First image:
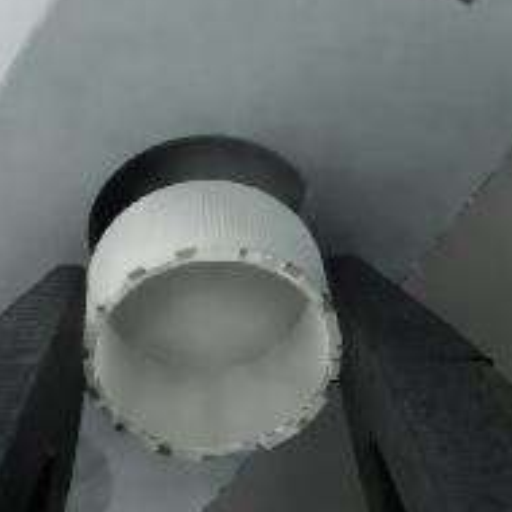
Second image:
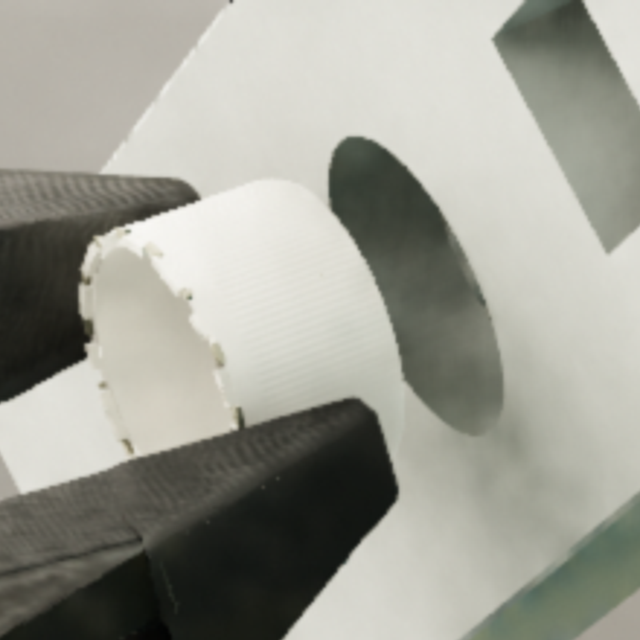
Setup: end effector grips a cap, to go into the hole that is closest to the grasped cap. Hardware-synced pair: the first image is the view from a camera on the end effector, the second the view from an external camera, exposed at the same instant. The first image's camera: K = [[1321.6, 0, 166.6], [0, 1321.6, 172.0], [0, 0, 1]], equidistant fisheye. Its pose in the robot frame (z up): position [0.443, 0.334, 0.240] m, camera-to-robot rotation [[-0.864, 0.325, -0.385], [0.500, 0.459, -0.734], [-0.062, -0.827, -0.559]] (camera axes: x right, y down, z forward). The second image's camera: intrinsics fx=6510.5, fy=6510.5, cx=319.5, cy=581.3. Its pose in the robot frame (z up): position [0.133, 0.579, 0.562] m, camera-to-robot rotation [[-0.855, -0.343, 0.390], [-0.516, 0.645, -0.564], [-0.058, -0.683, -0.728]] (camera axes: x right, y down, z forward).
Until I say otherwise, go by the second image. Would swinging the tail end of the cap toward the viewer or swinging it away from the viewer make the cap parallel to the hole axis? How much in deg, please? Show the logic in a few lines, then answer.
Leading end at (328, 324)
10 mm back along its center line: (236, 359)
If it were straight, that would be at (237, 367)
The difference has a component of 2.2 px toward the viewer
At about 3.51 px/mm, that's 2.2 / 3.51 = 0.6 mm
Its tail end leans asin(0.6 / 10) = 3° that way, so its leading end points away from the viewer
Answer: Away, 3°

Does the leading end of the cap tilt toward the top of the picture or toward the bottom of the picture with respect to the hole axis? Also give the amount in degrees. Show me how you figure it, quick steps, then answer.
Leading end at (328, 324)
10 mm back along its center line: (236, 359)
If it were straight, that would be at (237, 367)
The difference has a component of 8.5 px toward the top of the picture
At about 10.76 px/mm, that's 8.5 / 10.76 = 0.8 mm
Its tail end leans asin(0.8 / 10) = 5° that way, so its leading end points toward the bottom of the picture
Answer: Down, 5°

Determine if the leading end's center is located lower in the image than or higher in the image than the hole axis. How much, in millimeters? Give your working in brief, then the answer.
Leading end at (328, 324), hole at (414, 286)
Gap along the axis ≈ 9.3 mm
Pushed straight in, it lands at (412, 284)
Its miss has a component of 3.0 px toward the top of the picture
Scale that way ≈ 10.65 px/mm
Offset = 3.0 / 10.65 = 0.3 mm
Answer: Higher, 0.3 mm

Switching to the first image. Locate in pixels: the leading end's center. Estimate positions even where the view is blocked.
(205, 277)

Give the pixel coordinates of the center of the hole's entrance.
(203, 233)

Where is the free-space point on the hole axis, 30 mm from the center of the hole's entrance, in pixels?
(222, 387)

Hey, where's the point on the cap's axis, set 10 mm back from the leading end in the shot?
(209, 322)

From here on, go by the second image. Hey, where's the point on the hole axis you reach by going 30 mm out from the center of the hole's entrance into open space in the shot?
(140, 417)

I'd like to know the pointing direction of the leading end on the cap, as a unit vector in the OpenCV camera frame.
[0.86, -0.34, 0.38]

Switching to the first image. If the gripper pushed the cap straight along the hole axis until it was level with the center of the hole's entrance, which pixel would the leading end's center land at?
(200, 234)

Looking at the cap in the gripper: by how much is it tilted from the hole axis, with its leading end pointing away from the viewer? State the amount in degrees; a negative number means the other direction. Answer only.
+6

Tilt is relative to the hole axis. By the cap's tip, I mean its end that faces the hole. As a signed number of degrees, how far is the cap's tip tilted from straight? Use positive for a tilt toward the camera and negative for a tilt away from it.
-6°
